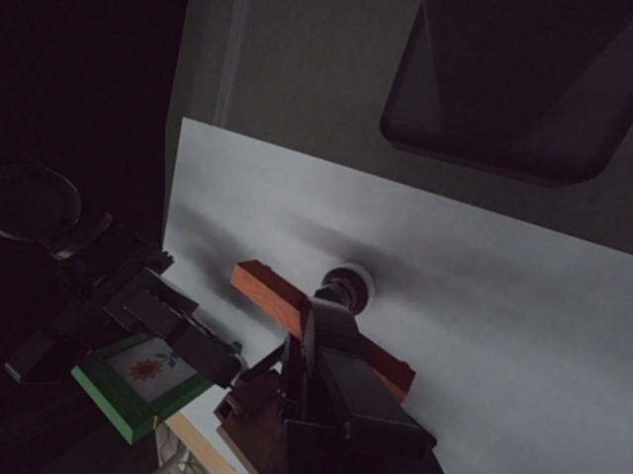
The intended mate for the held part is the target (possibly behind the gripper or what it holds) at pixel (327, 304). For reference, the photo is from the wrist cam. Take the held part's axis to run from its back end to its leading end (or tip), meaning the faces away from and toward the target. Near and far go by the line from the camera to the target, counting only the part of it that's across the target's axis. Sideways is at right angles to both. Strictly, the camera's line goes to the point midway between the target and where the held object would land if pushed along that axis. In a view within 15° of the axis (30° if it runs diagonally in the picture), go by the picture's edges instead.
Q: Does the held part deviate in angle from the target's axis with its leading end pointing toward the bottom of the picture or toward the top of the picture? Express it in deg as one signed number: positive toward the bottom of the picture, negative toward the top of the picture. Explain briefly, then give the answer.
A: Leading end at (328, 309)
10 mm back along its center line: (322, 313)
If it were straight, that would be at (323, 313)
The difference has a component of 0.8 px toward the top of the picture
At about 1.24 px/mm, that's 0.8 / 1.24 = 0.6 mm
Its back end leans asin(0.6 / 10) = 3° that way, so its leading end points toward the bottom of the picture
Answer: 3
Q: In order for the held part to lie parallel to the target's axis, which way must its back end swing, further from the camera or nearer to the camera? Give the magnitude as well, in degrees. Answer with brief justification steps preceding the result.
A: Leading end at (328, 309)
10 mm back along its center line: (322, 313)
If it were straight, that would be at (323, 313)
The difference has a component of 0.5 px further from the camera
At about 1.01 px/mm, that's 0.5 / 1.01 = 0.5 mm
Its back end leans asin(0.5 / 10) = 3° that way, so its leading end points nearer to the camera
Answer: 3° nearer
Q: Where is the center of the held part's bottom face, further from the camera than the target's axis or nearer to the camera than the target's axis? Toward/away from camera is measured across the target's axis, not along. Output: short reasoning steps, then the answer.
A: Leading end at (328, 309), target at (327, 304)
Gap along the axis ≈ 6.1 mm
Pushed straight on, it lands at (331, 307)
Its miss has a component of 2.0 px nearer to the camera
Scale that way ≈ 0.96 px/mm
Offset = 2.0 / 0.96 = 2.1 mm
Answer: Nearer
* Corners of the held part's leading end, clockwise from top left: (270, 266), (408, 363), (406, 368), (269, 270)
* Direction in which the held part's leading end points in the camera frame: [0.54, -0.07, 0.84]
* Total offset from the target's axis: 4.5 mm
